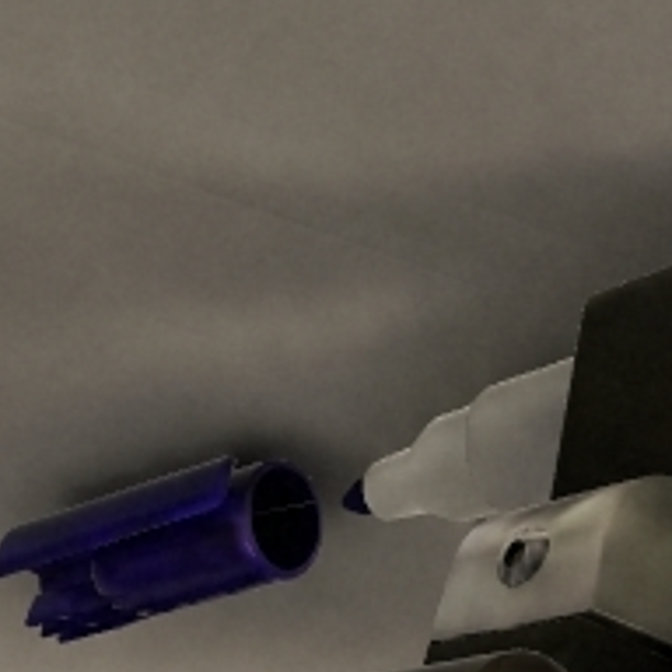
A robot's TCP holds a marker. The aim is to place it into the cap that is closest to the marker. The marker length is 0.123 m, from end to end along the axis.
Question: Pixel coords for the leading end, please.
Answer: (345, 503)
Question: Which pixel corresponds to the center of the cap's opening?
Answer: (285, 517)
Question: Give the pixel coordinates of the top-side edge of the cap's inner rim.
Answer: (275, 467)
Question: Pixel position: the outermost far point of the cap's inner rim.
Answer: (317, 509)
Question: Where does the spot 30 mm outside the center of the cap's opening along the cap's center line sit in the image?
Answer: (485, 462)
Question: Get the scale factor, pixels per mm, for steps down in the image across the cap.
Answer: 7.9
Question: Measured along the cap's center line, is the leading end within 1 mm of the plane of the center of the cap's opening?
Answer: No
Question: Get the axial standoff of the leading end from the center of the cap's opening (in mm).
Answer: 12.5
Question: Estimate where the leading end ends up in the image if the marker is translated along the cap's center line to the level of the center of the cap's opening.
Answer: (262, 525)
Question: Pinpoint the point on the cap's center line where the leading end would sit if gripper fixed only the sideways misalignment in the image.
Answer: (366, 495)
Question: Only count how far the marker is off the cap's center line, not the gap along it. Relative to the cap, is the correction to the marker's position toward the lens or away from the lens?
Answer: Away from the lens
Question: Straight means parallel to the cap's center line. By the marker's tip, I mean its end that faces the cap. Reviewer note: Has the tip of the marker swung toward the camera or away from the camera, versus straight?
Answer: The tip has swung 14° away from the camera.
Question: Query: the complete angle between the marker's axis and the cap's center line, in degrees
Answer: 14
